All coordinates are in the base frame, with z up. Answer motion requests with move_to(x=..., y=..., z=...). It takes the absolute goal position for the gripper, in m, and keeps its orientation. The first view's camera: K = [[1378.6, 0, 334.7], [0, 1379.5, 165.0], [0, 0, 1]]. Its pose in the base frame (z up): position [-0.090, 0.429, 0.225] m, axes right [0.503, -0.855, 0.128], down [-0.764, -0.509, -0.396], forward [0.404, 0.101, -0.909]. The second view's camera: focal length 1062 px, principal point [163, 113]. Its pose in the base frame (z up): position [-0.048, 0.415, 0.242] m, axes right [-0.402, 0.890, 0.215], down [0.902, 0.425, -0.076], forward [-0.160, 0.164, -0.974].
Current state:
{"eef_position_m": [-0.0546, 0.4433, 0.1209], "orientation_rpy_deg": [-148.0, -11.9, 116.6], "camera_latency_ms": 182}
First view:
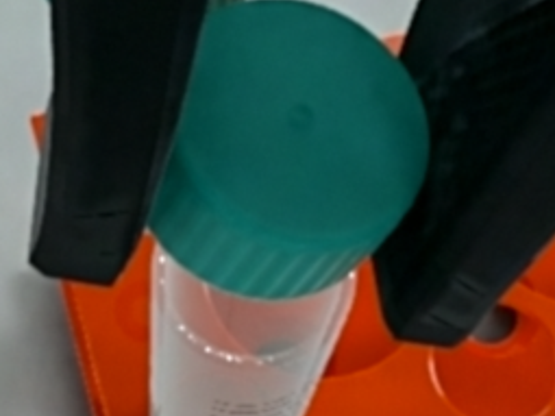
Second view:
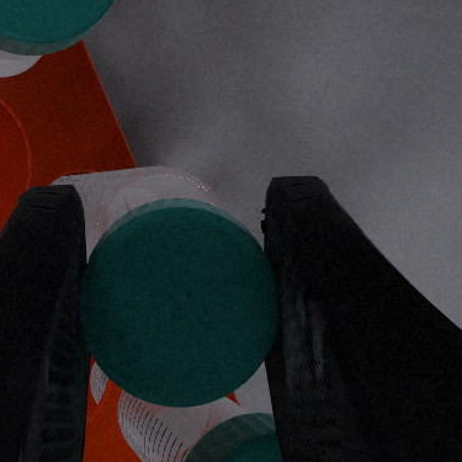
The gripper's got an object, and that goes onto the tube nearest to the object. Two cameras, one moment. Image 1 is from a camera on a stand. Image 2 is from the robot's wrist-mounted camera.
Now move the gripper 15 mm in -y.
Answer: move_to(x=-0.0546, y=0.4283, z=0.1209)
